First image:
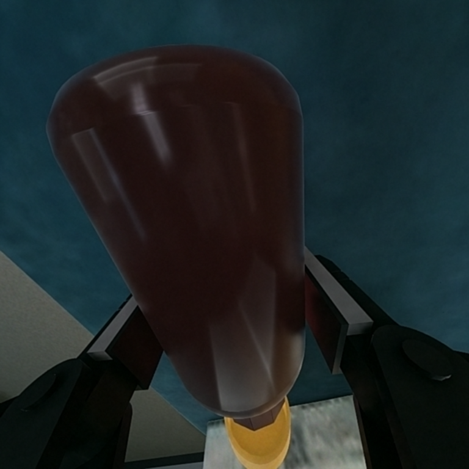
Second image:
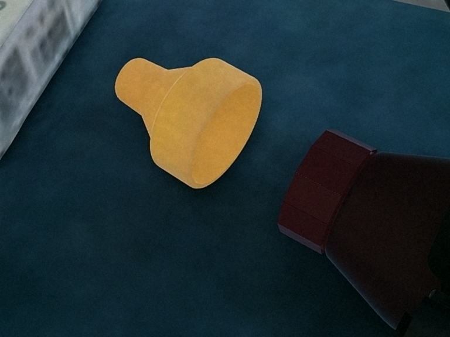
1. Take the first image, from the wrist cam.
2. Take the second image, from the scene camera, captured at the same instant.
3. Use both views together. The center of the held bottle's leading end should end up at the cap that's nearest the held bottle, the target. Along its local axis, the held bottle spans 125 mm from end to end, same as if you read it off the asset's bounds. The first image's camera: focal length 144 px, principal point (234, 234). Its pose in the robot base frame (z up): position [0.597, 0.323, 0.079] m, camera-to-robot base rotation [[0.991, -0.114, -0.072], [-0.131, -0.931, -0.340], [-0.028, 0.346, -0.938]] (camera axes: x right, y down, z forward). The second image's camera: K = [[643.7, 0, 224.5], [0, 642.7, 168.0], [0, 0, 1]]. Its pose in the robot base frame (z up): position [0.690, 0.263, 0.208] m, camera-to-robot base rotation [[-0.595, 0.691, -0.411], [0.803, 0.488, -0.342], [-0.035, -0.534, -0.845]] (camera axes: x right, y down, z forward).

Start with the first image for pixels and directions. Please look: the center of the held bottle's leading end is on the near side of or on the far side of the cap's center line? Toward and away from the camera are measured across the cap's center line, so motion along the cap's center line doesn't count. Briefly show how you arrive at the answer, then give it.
The first image: leading end at (252, 378), cap at (255, 404)
The second image: leading end at (307, 180), cap at (226, 135)
Let g be the gap along the axis, d the offset away from the first image's camera, and s the offset to the right in the first image
s ≈ 0.1 mm
In the first image it looks 9.7 mm out along the axis: 0.34 g + 0.94 d = 9.7
In the second image it looks 29.6 mm out along the axis: 0.93 g + 0.34 d - 0.14 s = 29.6
Solving: g = 32.3 mm, d = -1.4 mm
So: Near side
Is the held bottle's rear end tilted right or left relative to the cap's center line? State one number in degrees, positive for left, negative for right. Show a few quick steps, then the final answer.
Leading end at (252, 378)
50 mm back along its center line: (236, 316)
If it were straight, that would be at (242, 314)
The difference has a component of 6.1 px left
At about 2.19 px/mm, that's 6.1 / 2.19 = 2.8 mm
Its rear end leans asin(2.8 / 50) = 3° that way, so its leading end points right
So: +3
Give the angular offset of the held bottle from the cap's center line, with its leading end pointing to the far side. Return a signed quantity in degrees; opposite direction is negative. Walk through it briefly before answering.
If it were straight, the held bottle would be seen about 25° from end-on
It's seen about 24° from end-on
Its rear end leans 25 - 24 = 1° to the near side, so its leading end points to the far side
So: +1
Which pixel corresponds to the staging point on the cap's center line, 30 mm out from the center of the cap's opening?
(251, 377)
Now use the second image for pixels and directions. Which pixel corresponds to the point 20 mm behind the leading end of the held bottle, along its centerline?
(363, 209)
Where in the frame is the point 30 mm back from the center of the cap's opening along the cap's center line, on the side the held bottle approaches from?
(300, 178)
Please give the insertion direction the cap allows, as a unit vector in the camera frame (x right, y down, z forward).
[-0.80, -0.49, 0.34]
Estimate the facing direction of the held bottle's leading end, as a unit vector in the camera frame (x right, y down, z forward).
[-0.83, -0.44, 0.34]
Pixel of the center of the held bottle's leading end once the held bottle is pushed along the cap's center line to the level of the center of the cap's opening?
(226, 133)
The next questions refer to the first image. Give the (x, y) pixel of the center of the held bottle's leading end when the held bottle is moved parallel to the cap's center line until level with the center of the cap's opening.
(256, 407)
